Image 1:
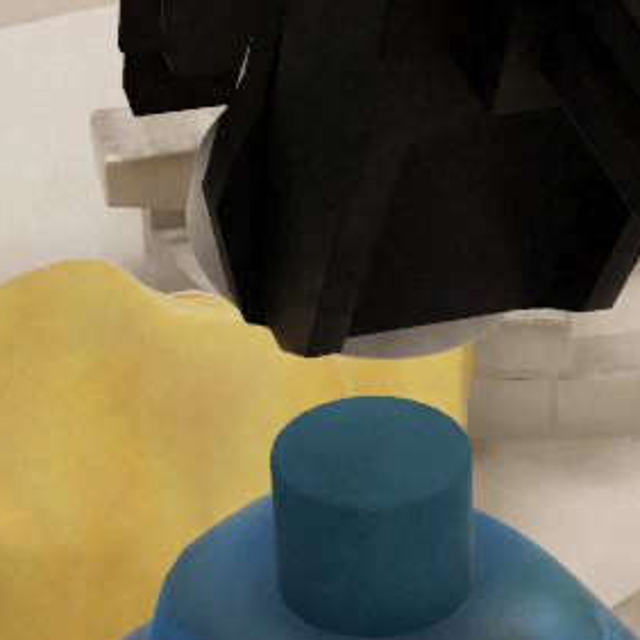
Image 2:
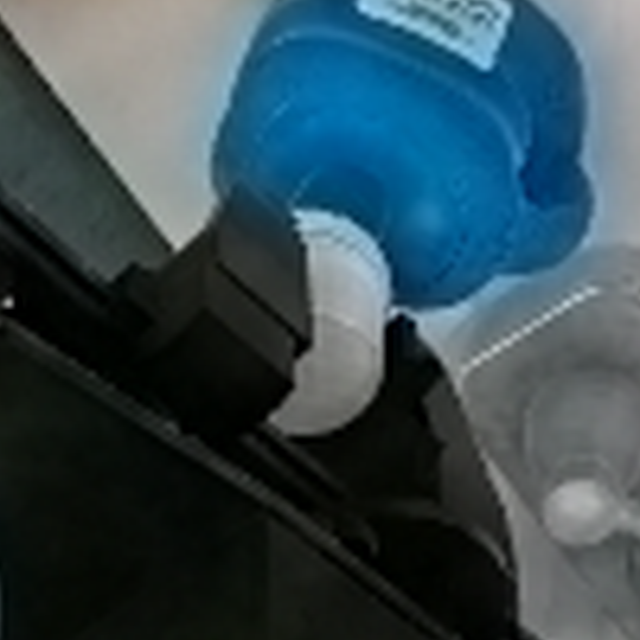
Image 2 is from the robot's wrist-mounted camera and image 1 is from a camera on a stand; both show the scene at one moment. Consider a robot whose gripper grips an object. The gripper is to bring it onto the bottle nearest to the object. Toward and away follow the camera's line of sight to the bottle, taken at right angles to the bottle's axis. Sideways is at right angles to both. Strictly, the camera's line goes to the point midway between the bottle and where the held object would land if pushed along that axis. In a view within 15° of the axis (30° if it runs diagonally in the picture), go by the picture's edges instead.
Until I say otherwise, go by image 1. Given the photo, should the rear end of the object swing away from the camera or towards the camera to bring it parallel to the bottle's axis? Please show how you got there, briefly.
If it were straight, the object would be seen about 60° from end-on
It's seen about 49° from end-on
Its rear end leans 60 - 49 = 11° towards the camera, so its leading end points away from the camera
Answer: away

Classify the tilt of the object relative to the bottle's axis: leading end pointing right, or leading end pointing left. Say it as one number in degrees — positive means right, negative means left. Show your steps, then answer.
Leading end at (356, 243)
10 mm back along its center line: (380, 136)
If it were straight, that would be at (351, 119)
The difference has a component of 28.5 px right
At about 14.24 px/mm, that's 28.5 / 14.24 = 2.0 mm
Its rear end leans asin(2.0 / 10) = 12° that way, so its leading end points left
Answer: -12

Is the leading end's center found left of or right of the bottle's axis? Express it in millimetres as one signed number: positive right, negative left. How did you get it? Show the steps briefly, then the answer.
Leading end at (356, 243), bottle at (371, 447)
Gap along the axis ≈ 18.4 mm
Pushed straight on, it lands at (364, 453)
Its miss has a component of 6.8 px left
Scale that way ≈ 13.17 px/mm
Offset = 6.8 / 13.17 = 0.5 mm
Answer: -0.5

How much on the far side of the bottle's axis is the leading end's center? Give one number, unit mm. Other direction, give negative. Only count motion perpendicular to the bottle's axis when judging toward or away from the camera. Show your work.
Image 1: leading end at (356, 243), bottle at (371, 447)
Image 2: leading end at (300, 286), bottle at (328, 235)
Let g be the gap along the axis, d the offset away from image 1's camera, and s the offset to the right in image 1
s ≈ -0.5 mm
In image 1 it looks 14.8 mm out along the axis: 0.83 g + 0.56 d = 14.8
In image 2 it looks 8.2 mm out along the axis: 0.4 g - 0.6 d - 0.69 s = 8.2
Solving: g = 18.4 mm, d = -0.8 mm
Answer: -0.8
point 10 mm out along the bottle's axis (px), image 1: (366, 335)
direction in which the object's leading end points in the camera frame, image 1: [-0.19, 0.68, 0.71]
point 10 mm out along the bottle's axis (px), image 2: (314, 259)
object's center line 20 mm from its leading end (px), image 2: (306, 360)
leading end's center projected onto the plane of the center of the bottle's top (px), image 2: (326, 240)
